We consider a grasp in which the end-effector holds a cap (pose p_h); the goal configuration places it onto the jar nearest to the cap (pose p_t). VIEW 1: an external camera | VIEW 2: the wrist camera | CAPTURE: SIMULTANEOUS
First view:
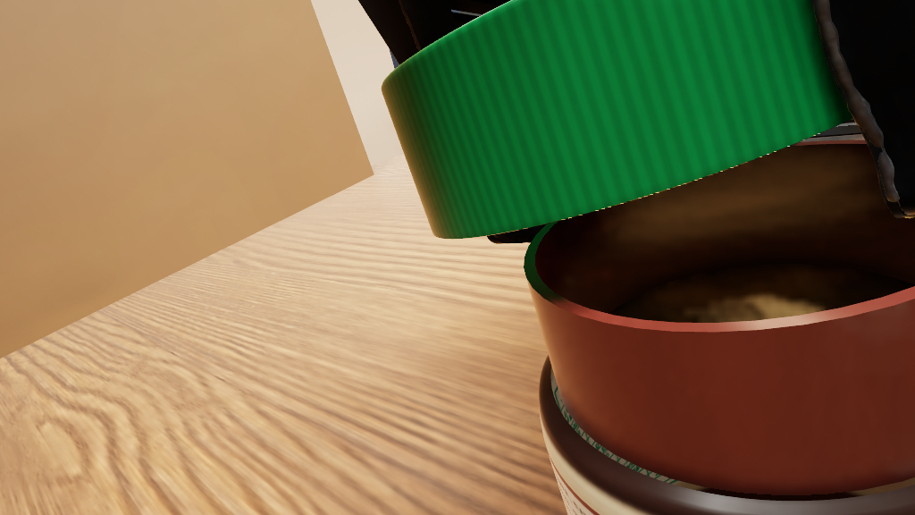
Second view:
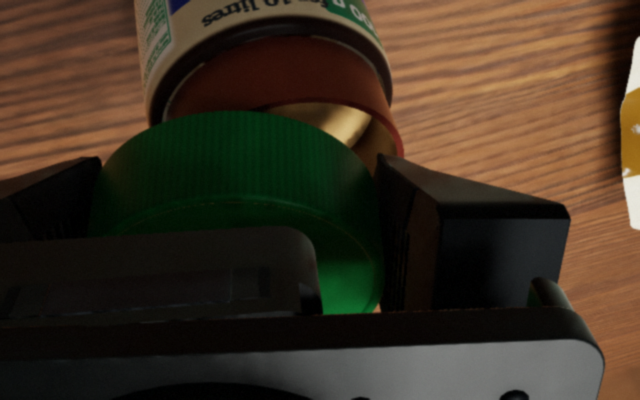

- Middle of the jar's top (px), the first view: x=734, y=214
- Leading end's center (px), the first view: x=639, y=155
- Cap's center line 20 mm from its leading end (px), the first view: x=599, y=26
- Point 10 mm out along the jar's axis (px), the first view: x=724, y=143
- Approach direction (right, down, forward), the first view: [0.29, 0.89, 0.34]
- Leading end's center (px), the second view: x=237, y=212
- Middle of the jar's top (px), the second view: x=291, y=181
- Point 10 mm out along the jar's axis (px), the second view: x=299, y=212
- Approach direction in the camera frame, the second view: [-0.22, -0.78, 0.58]
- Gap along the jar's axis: 8.1 mm
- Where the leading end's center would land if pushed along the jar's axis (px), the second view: x=232, y=186
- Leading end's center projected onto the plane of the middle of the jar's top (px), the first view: x=649, y=204

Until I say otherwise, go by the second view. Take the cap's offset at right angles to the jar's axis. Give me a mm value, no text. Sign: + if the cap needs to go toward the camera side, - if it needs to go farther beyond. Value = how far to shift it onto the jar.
-3.2

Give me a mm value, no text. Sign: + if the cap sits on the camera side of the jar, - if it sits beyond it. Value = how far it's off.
3.2

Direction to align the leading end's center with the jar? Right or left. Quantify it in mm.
Right, 14.7 mm

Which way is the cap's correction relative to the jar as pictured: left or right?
Right

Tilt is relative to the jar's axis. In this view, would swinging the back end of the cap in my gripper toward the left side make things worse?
Yes

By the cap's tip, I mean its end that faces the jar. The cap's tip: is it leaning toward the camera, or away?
away

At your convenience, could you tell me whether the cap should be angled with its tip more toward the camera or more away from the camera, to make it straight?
Toward

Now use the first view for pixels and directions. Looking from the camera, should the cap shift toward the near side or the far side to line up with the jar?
Near side

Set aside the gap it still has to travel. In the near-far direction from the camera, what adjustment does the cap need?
Move it nearer the camera.
